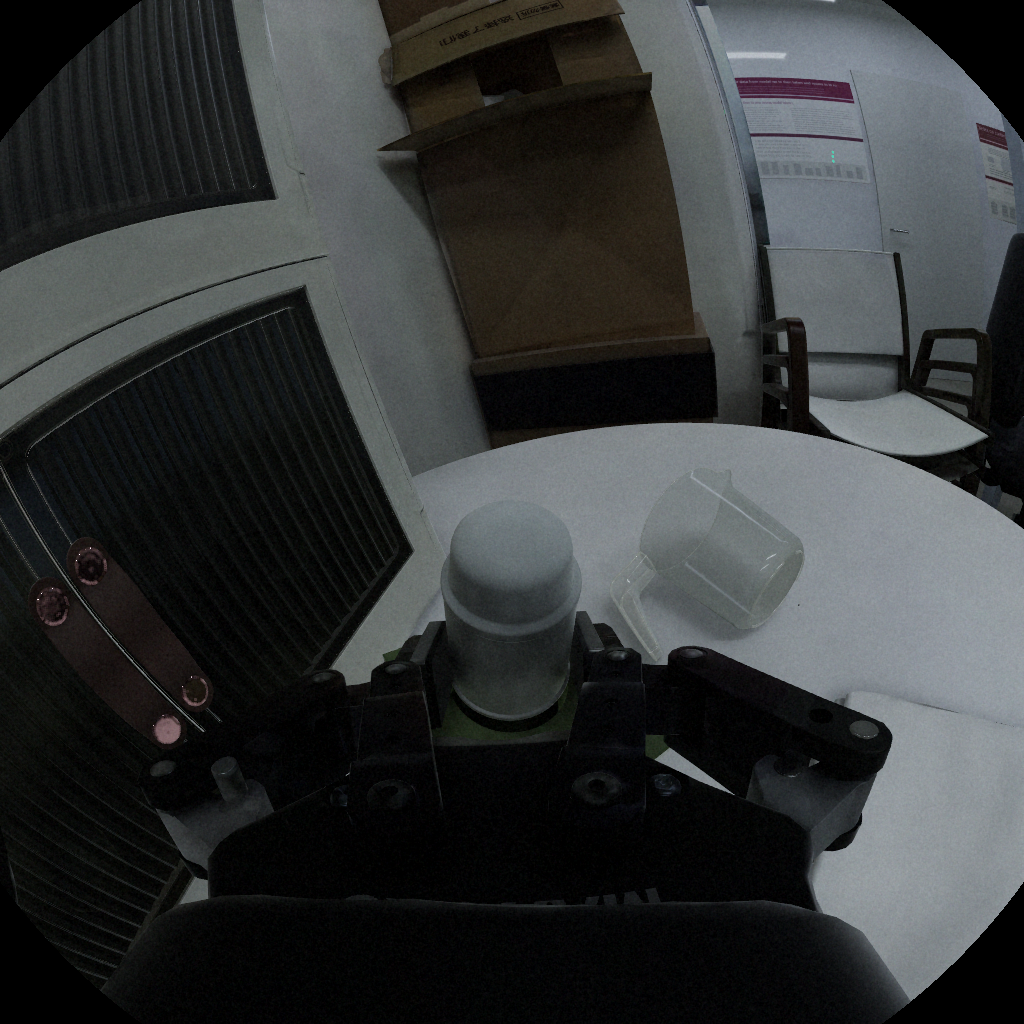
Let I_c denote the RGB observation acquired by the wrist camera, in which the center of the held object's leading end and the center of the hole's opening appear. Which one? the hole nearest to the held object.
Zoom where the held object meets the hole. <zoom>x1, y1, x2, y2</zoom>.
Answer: <zoom>320, 530, 690, 900</zoom>
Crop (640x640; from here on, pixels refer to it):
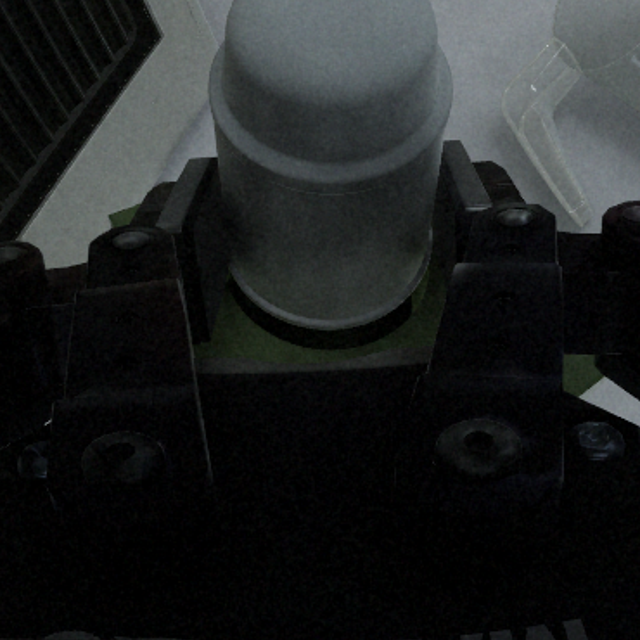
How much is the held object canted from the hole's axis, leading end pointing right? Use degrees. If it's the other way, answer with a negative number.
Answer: 3
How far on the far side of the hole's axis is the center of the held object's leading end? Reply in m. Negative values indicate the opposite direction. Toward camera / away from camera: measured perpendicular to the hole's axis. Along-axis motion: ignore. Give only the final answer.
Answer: 0.0021
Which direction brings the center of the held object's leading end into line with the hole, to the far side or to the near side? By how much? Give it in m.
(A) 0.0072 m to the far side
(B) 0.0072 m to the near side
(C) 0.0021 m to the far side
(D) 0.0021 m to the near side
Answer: D
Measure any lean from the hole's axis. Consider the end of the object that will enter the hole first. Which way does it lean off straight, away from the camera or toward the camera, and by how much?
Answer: Away from the camera, 6°
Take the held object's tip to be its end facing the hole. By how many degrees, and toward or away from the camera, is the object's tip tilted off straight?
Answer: 6 degrees, away from the camera.
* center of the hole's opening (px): (326, 256)
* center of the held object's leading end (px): (327, 235)
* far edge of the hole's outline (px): (340, 175)
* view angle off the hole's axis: 31°
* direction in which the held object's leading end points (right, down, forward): [-0.03, 0.73, 0.69]
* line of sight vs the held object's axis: 26°
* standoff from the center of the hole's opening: 0.0050 m
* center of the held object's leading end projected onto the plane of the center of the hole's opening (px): (325, 247)
